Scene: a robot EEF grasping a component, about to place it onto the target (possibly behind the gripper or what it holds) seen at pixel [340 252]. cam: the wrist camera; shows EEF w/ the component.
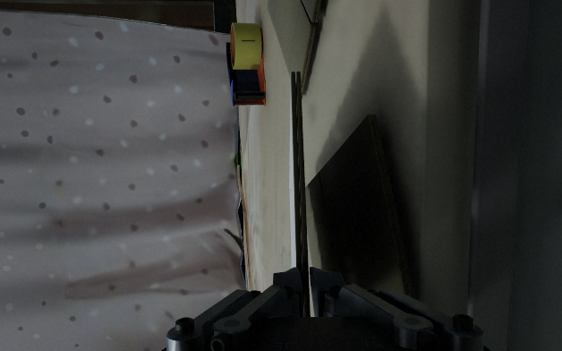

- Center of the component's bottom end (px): (300, 238)
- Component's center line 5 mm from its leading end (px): (294, 239)
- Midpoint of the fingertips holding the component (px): (303, 271)
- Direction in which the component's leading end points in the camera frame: [1.00, -0.02, -0.01]
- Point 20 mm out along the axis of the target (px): (319, 254)
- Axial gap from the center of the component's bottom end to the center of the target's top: 45 mm
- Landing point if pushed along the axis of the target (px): (352, 234)
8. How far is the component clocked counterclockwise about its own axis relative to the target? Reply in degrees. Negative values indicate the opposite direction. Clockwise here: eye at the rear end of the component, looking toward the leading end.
6
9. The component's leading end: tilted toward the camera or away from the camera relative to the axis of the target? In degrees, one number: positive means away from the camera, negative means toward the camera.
-12
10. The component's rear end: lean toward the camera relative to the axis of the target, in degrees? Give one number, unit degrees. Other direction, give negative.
-12
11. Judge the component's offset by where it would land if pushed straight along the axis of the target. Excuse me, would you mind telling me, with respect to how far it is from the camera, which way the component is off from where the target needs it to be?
Too near the camera
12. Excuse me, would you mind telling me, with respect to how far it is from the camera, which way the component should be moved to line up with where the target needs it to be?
Farther from the camera
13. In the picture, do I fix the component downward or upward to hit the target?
Fix it downward in the picture.
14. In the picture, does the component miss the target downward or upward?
It misses upward in the picture.
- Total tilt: 13°
